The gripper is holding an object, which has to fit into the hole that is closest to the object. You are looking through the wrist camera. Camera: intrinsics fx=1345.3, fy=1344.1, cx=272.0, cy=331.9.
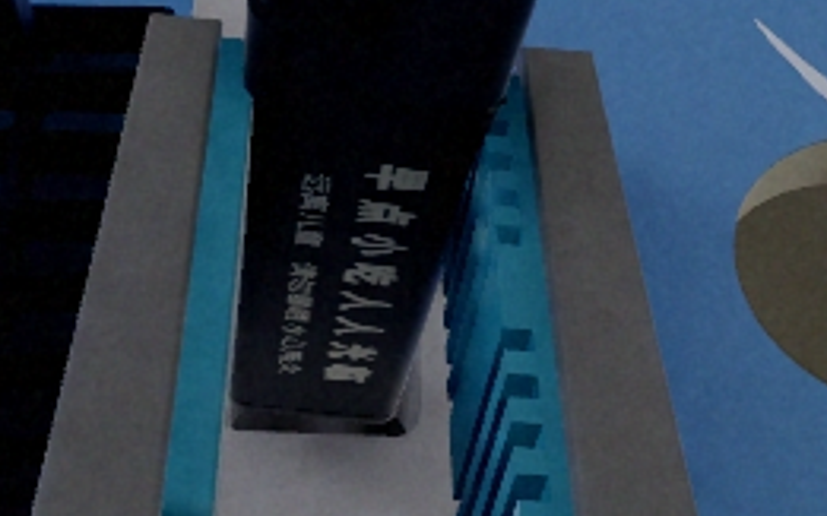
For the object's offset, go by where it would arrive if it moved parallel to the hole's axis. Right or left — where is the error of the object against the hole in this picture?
Left

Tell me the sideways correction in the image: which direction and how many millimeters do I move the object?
Right, 1 mm

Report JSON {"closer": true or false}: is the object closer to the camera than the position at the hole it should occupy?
{"closer": true}

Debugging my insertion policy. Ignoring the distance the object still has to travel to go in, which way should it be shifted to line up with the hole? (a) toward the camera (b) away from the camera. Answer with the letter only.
b

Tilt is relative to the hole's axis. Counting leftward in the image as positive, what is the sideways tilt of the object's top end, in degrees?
-4°

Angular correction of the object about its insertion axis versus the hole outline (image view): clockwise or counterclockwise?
counterclockwise
